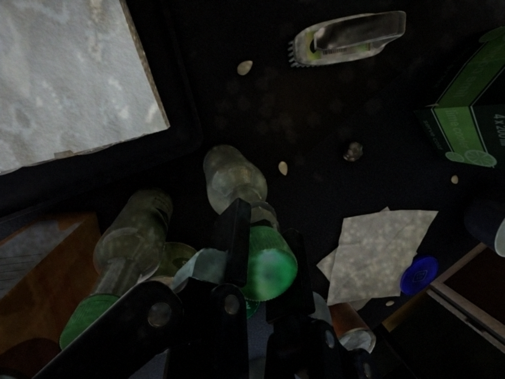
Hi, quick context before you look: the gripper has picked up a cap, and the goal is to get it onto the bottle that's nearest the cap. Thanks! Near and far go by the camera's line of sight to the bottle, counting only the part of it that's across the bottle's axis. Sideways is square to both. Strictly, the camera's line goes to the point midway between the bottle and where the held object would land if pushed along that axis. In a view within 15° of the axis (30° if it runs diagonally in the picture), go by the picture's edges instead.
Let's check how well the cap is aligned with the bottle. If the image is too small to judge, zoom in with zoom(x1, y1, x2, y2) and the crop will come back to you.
zoom(190, 190, 300, 300)
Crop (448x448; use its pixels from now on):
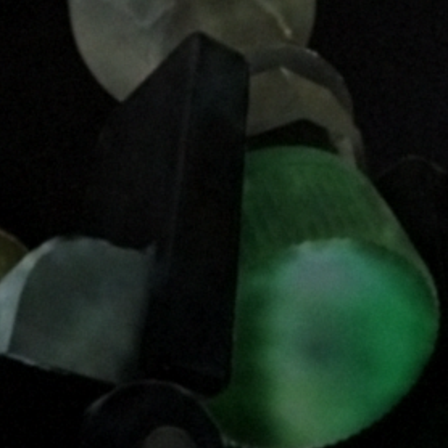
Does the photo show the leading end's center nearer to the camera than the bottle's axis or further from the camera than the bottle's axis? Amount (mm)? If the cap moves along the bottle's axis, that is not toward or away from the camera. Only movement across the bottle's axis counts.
3.0 mm nearer
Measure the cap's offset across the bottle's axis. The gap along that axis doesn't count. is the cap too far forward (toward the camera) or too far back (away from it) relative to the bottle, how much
too far forward, 3.0 mm
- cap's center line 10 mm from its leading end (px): x=297, y=312
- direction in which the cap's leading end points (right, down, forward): [-0.24, -0.35, 0.91]
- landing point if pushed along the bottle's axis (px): x=243, y=185
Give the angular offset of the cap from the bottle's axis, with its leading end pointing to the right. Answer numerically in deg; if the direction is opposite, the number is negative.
1
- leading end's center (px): x=271, y=250
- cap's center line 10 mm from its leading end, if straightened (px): x=298, y=310
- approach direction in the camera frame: [-0.24, -0.33, 0.91]
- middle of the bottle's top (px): x=291, y=184
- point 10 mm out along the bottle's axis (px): x=316, y=229
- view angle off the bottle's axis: 35°
